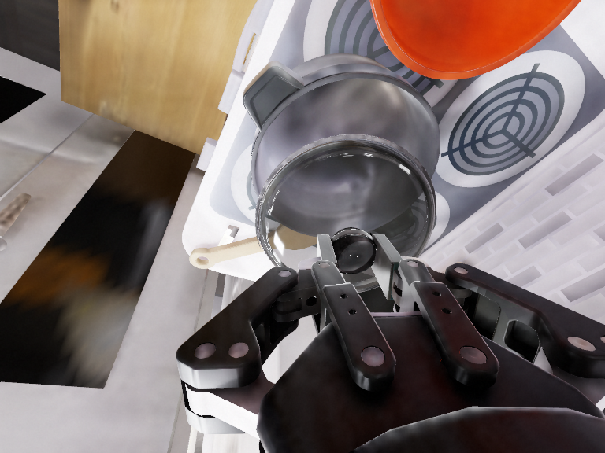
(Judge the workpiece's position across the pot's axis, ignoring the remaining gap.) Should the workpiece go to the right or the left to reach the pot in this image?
The right

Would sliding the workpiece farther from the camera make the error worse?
Yes

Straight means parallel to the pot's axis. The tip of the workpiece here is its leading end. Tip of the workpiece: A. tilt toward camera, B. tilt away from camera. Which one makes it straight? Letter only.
A
